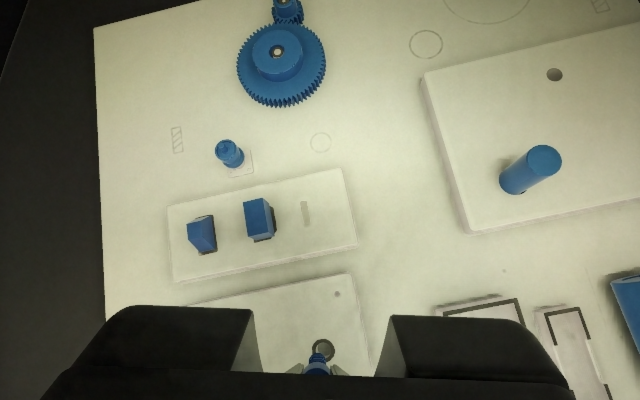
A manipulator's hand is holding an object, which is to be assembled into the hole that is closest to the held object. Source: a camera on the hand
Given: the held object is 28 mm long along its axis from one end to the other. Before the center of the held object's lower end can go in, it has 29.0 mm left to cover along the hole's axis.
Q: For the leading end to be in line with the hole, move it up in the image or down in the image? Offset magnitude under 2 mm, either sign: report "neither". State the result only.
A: neither

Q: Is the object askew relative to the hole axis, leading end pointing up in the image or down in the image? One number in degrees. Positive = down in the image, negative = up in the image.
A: -7

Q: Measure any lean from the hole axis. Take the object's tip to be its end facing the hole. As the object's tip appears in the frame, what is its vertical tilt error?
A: Tip tilted up

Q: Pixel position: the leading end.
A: [317, 361]

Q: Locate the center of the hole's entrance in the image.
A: [323, 350]

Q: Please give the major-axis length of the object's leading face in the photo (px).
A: 18 px

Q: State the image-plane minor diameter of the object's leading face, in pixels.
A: 17 px

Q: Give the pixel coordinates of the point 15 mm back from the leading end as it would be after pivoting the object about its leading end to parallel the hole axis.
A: [313, 368]

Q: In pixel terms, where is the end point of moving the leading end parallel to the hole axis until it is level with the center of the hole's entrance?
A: [323, 350]
